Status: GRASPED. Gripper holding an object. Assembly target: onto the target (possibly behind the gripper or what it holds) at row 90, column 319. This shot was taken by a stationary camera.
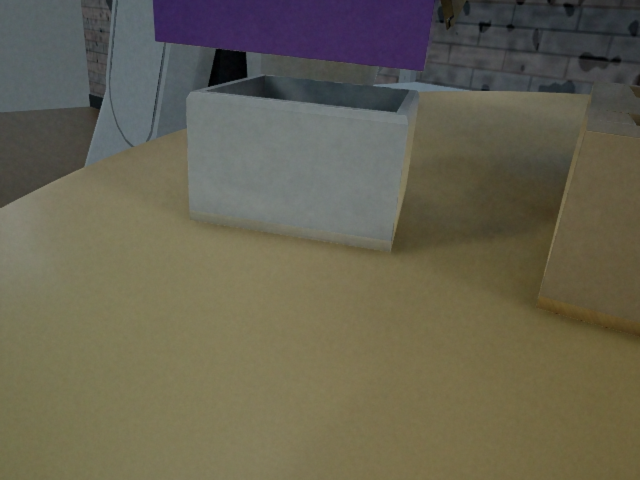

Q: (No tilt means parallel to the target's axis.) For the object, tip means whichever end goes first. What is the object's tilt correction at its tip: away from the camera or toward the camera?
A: The tip needs 3° toward the camera.
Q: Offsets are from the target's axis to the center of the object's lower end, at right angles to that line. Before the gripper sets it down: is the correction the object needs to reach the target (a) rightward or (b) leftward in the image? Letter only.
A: a
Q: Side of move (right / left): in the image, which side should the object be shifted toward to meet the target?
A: Right
